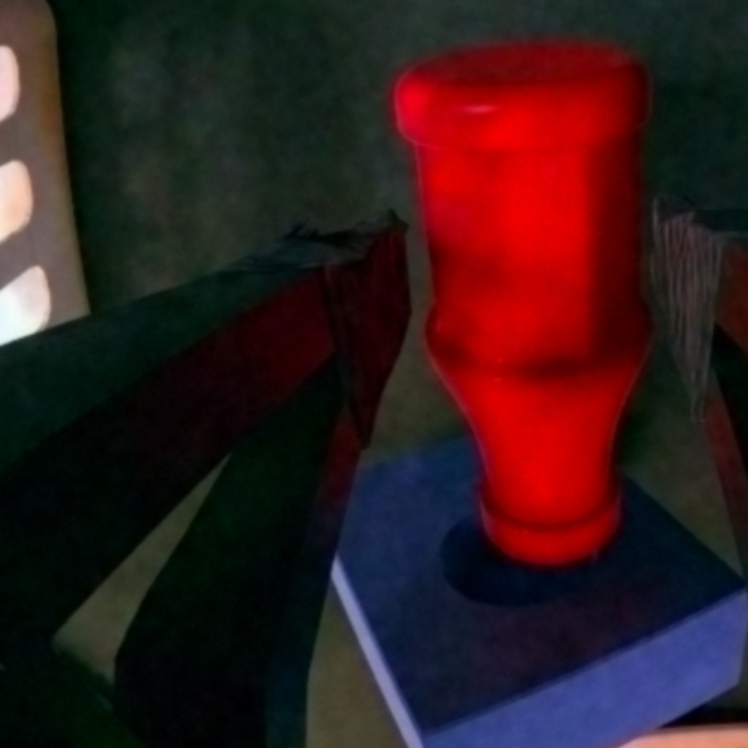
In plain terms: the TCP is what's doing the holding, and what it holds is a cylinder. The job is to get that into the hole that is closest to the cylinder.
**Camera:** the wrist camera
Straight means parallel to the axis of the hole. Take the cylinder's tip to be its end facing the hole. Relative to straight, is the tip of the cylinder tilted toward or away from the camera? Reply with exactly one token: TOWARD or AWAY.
AWAY
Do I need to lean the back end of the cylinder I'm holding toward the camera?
No.
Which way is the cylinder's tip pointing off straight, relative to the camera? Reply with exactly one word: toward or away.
away
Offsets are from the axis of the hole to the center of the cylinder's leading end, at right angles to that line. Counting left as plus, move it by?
6 mm
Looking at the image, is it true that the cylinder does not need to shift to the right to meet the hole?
Yes
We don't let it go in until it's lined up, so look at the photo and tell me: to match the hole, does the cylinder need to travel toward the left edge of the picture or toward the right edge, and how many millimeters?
Toward the left edge, 6 mm
